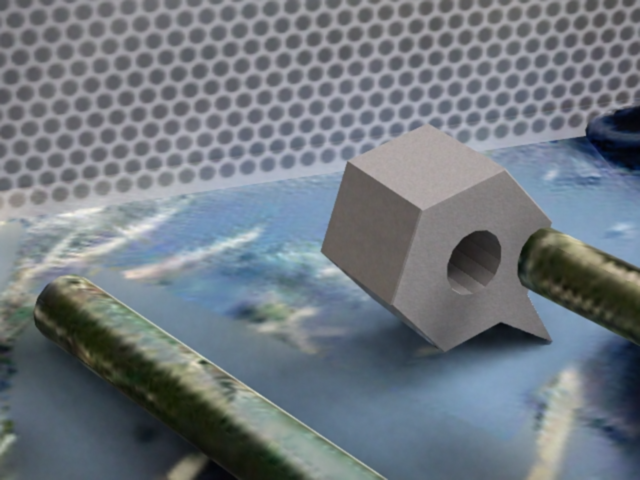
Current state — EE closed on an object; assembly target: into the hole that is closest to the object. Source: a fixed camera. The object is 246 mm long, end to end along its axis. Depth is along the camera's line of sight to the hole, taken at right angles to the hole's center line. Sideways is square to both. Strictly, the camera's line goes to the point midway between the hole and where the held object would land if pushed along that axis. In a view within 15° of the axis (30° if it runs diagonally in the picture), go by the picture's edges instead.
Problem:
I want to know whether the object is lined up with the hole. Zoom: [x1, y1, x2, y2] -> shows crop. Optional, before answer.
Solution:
[330, 10, 640, 320]
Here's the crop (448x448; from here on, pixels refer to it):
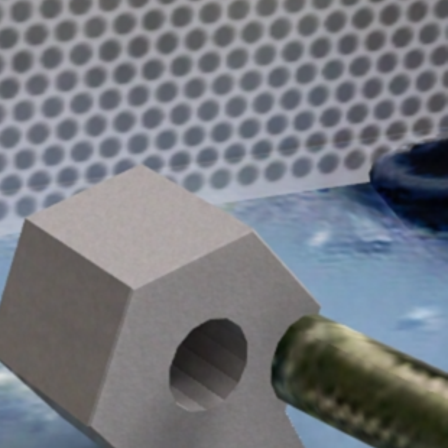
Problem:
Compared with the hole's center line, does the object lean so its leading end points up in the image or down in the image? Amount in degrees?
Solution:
5° down
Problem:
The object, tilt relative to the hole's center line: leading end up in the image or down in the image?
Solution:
Down
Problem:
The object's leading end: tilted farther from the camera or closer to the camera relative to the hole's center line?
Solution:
Closer
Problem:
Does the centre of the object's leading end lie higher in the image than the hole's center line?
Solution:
Yes
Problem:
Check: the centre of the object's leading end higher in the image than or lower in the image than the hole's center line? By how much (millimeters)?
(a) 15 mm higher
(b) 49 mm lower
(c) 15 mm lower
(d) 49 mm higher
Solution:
a
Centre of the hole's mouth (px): x=208, y=365
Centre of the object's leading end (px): x=302, y=359
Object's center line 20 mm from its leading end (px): x=357, y=385
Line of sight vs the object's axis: 51°
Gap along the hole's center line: 27 mm
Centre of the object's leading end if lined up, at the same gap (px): x=269, y=406
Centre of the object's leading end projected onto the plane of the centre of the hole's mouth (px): x=240, y=319
